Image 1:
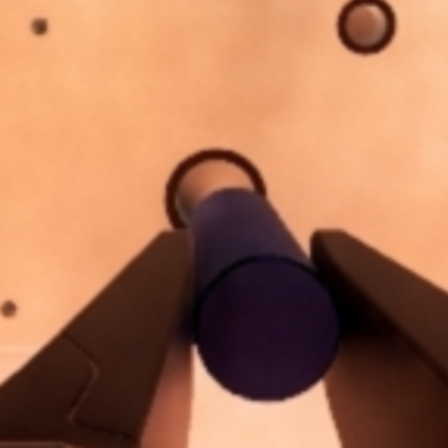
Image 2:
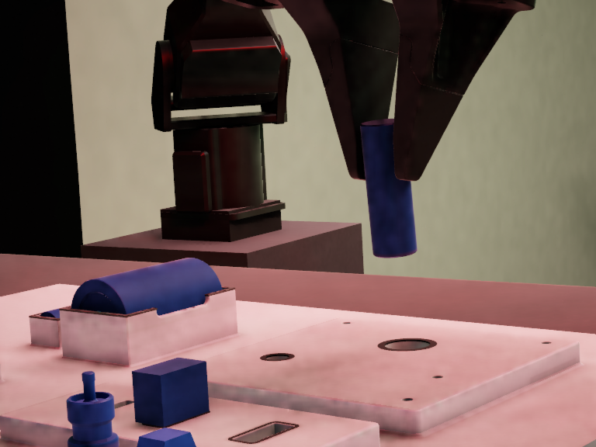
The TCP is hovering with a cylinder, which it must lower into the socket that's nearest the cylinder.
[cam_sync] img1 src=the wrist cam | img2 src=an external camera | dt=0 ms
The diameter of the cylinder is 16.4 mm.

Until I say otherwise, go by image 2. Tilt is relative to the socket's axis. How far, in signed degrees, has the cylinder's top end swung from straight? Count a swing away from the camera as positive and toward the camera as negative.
-3°
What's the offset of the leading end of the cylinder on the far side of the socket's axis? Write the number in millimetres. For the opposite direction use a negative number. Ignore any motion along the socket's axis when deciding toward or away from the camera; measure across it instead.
-1
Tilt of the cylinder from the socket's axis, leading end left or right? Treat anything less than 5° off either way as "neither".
neither
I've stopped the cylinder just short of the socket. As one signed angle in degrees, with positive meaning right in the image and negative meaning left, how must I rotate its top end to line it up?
3°
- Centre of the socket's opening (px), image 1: (216, 199)
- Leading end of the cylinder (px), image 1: (234, 234)
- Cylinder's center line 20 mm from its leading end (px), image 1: (244, 263)
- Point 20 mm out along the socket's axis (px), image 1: (220, 225)
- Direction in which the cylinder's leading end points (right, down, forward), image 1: [-0.02, 0.00, 1.00]
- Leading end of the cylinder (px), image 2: (395, 253)
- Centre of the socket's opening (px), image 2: (407, 344)
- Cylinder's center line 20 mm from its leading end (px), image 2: (390, 200)
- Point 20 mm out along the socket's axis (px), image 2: (404, 291)
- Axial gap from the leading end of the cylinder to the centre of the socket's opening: 35 mm
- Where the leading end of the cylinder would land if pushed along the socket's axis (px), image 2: (399, 345)
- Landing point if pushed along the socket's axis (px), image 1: (223, 187)
